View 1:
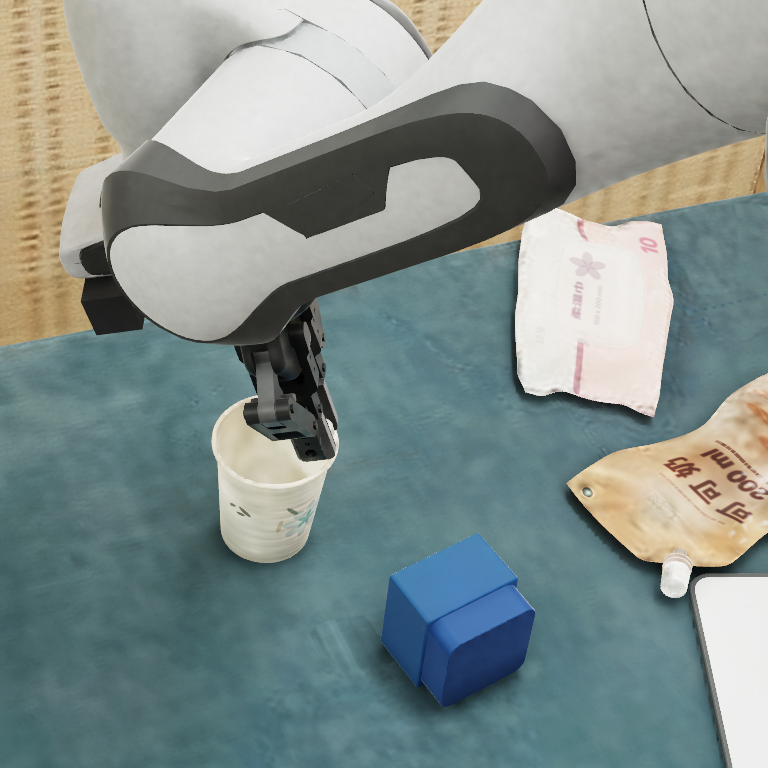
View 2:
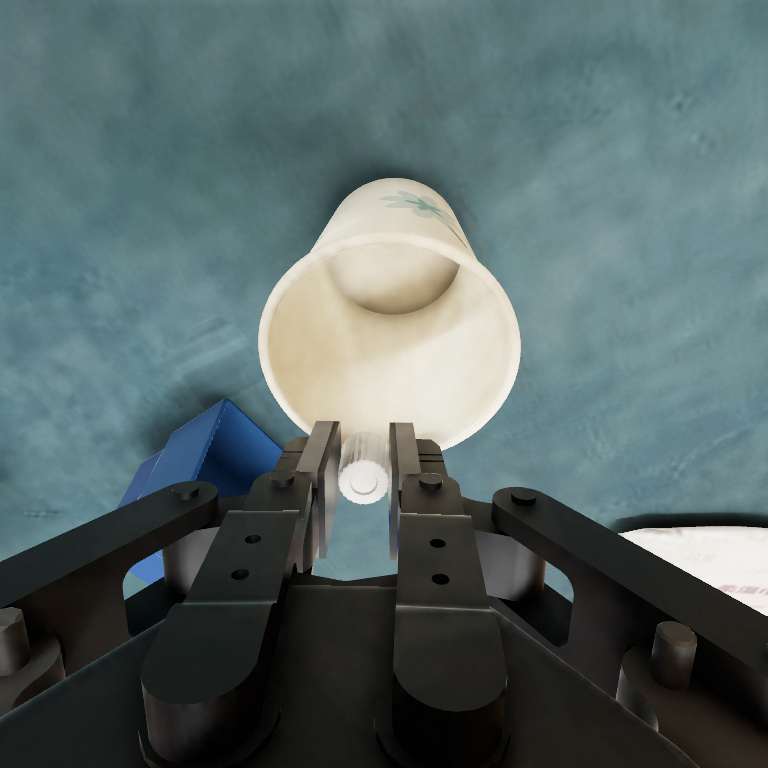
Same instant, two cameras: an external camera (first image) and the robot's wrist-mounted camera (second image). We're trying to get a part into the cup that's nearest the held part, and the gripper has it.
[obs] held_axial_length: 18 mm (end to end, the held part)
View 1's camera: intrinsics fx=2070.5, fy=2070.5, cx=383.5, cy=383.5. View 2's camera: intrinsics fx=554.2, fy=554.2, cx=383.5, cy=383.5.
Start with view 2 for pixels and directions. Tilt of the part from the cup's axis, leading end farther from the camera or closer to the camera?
farther
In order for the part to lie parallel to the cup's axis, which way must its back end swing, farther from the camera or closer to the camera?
farther
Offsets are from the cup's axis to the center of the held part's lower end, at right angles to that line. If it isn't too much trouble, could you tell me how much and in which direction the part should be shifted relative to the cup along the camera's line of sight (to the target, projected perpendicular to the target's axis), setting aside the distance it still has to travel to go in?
29.6 mm toward the camera
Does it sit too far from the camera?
Yes.
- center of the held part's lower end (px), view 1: [325, 447]
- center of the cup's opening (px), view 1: [275, 440]
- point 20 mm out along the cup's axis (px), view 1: [276, 417]
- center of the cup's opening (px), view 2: [388, 361]
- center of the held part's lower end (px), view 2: [365, 453]
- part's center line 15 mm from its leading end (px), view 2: [363, 477]
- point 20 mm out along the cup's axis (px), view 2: [388, 403]
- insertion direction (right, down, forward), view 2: [0.01, -0.56, 0.83]
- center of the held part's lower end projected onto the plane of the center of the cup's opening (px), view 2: [366, 442]
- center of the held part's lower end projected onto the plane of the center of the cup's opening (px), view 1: [325, 453]
